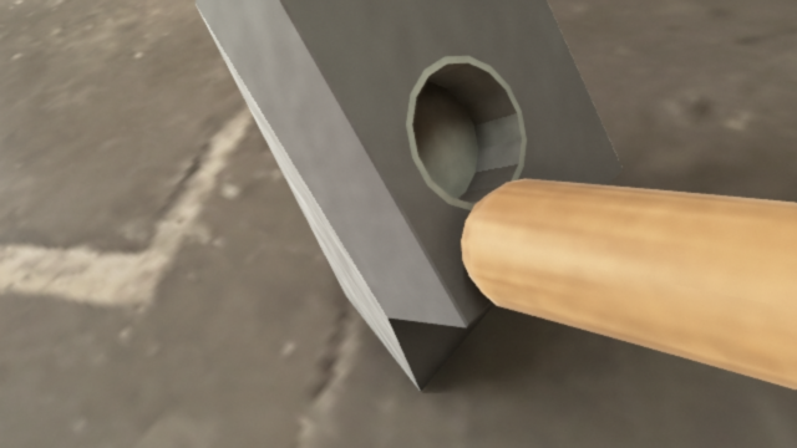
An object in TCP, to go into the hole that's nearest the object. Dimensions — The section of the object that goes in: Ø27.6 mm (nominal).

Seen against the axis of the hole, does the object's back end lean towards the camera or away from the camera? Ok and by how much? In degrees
away, 1°
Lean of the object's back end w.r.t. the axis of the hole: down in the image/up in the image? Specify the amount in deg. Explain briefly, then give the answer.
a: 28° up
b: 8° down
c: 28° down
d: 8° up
Leading end at [497, 241]
50 mm back along its center line: [727, 273]
If it were straight, that would be at [719, 229]
The difference has a component of 46.1 px down in the image
At about 6.39 px/mm, that's 46.1 / 6.39 = 7.2 mm
Its back end leans asin(7.2 / 50) = 8° that way, so its leading end points up in the image
=> b
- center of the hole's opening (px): [470, 132]
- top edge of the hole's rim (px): [459, 62]
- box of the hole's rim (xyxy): [413, 63, 520, 202]
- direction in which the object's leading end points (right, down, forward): [-0.59, -0.08, 0.80]
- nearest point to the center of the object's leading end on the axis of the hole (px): [483, 129]
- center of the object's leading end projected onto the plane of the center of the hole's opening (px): [484, 241]
